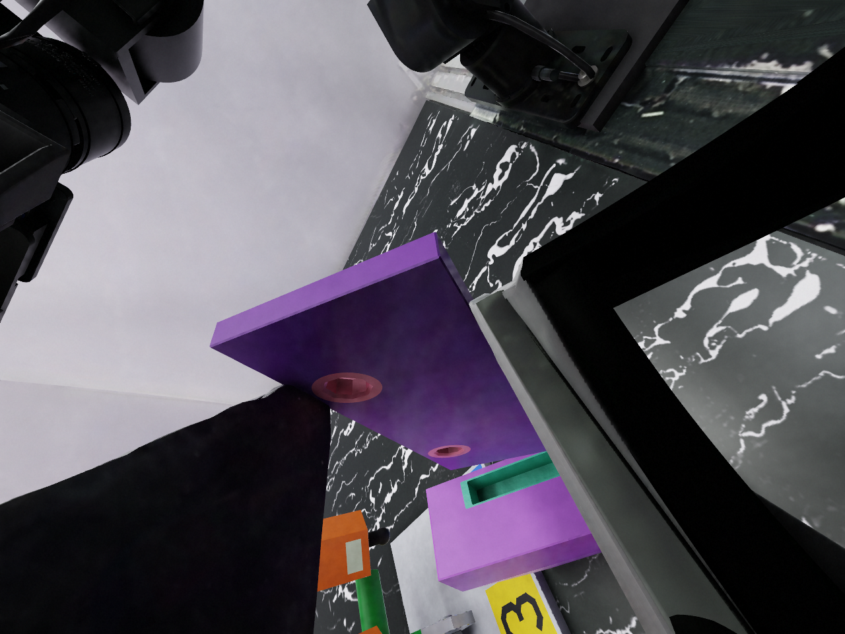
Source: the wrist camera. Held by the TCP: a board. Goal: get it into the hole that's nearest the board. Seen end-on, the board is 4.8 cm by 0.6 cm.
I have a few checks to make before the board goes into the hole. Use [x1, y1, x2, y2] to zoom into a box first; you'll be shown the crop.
[190, 130, 640, 580]
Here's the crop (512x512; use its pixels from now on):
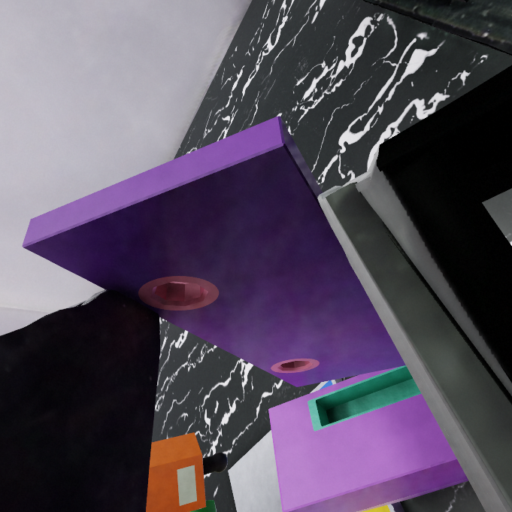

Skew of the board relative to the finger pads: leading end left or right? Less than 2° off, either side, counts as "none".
none

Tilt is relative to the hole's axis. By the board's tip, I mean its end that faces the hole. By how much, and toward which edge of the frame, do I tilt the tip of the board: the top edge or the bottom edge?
11° toward the bottom edge

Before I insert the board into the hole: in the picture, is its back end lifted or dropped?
Dropped

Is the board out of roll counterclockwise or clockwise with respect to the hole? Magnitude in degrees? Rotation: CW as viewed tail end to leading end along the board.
Clockwise, 8°

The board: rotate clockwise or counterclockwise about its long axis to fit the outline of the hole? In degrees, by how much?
Counterclockwise, 8°

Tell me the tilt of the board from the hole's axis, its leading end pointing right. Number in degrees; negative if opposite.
-2

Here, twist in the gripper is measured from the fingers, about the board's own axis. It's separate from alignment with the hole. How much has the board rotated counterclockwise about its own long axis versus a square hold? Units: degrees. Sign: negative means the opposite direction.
-9
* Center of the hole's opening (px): (373, 393)
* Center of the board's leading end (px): (351, 368)
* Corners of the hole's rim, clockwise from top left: (315, 400), (426, 358), (438, 385), (321, 426)
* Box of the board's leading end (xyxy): [294, 348, 414, 387]
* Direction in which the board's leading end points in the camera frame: [0.42, 0.51, 0.75]
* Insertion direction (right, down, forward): [0.46, 0.65, 0.61]
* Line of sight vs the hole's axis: 25°
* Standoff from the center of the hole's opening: 27.3 mm
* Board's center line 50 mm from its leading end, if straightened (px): (300, 305)
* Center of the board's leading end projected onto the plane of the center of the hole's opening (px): (371, 393)
